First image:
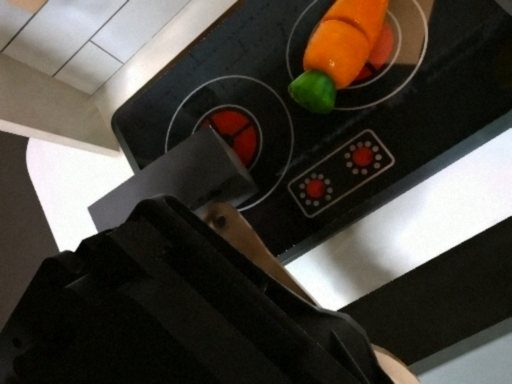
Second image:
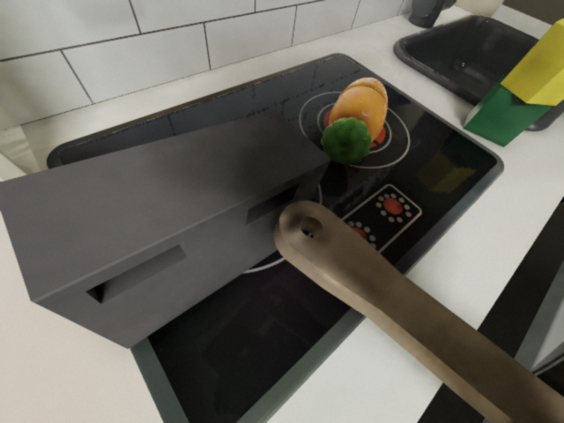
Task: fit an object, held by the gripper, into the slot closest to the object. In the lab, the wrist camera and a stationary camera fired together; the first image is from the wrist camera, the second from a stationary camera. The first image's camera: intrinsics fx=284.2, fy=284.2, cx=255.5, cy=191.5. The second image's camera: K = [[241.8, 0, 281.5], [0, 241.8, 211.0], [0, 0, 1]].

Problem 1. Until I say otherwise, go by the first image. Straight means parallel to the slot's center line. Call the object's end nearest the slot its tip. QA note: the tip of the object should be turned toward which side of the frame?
Right

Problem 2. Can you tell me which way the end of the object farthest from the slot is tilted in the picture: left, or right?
Right

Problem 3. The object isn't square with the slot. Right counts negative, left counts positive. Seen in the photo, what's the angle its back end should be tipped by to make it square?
12°
